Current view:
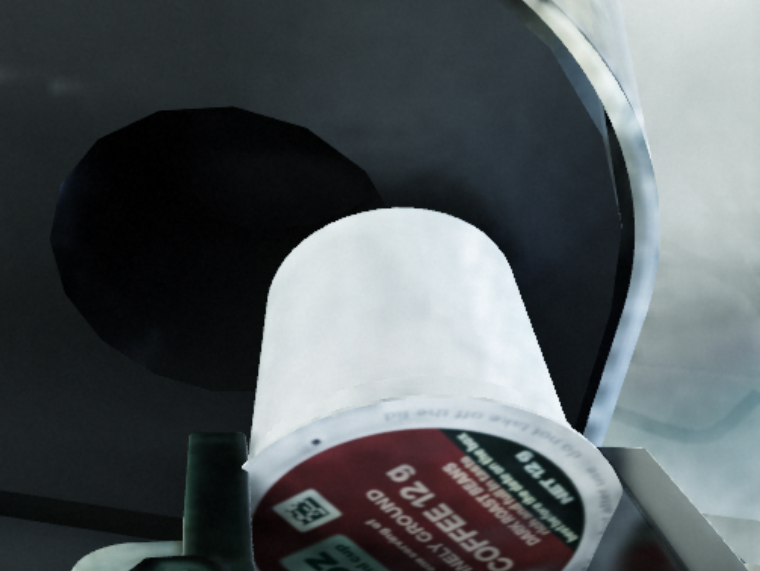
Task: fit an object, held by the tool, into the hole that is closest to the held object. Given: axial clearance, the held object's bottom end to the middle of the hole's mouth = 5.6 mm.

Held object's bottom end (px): (388, 293)
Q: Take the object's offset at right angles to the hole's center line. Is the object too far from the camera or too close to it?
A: Too close to the camera, by 2.8 mm.
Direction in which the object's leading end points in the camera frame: [0.04, -0.68, 0.73]
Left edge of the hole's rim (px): (49, 233)
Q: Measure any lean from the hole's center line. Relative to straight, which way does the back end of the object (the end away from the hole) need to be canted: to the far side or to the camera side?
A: Camera side
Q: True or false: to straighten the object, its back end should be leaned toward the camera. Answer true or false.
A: true
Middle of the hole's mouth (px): (223, 260)
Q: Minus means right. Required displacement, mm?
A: 25.6 mm
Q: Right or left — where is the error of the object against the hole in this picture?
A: Right
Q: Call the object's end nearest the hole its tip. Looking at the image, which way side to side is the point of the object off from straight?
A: Left
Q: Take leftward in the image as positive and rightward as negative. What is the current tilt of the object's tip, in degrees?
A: 7°
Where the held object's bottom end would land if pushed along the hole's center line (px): (389, 270)
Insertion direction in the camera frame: [0.17, -0.63, 0.76]
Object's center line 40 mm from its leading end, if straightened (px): (373, 490)
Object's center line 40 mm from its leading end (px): (411, 505)
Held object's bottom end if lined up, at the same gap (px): (218, 281)
